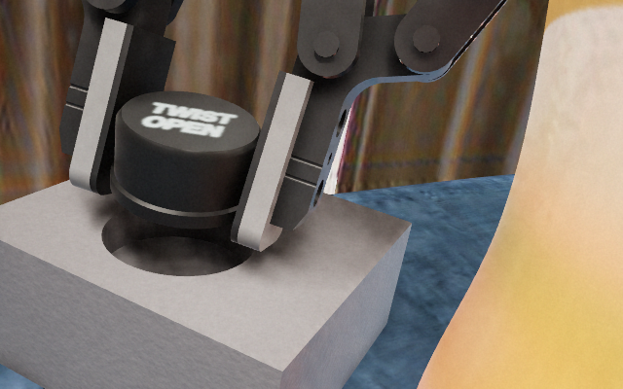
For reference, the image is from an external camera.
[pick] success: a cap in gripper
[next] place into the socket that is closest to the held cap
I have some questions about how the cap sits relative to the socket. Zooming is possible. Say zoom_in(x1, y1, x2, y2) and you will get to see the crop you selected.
zoom_in(60, 50, 360, 350)
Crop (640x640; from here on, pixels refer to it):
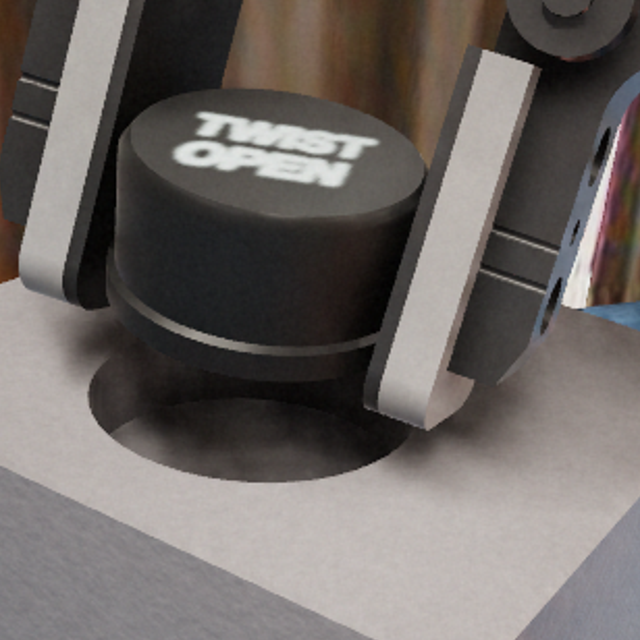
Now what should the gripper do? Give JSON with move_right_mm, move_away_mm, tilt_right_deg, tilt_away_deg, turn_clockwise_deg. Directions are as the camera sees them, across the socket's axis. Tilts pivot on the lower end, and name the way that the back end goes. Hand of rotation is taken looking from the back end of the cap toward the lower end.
{"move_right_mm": -0.2, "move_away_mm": 0.2, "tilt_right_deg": -2, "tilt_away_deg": 7, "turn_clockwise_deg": 0}
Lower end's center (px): (267, 293)
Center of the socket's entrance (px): (257, 395)
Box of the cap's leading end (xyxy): [106, 218, 420, 382]
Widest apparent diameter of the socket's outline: 330 px
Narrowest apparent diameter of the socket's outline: 156 px
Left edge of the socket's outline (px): (89, 384)
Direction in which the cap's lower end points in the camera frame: [-0.20, 0.84, 0.49]
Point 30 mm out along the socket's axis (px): (278, 137)
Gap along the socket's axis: 12.6 mm
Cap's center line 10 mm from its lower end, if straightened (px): (274, 205)
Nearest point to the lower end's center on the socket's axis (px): (265, 292)
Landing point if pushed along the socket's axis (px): (258, 396)
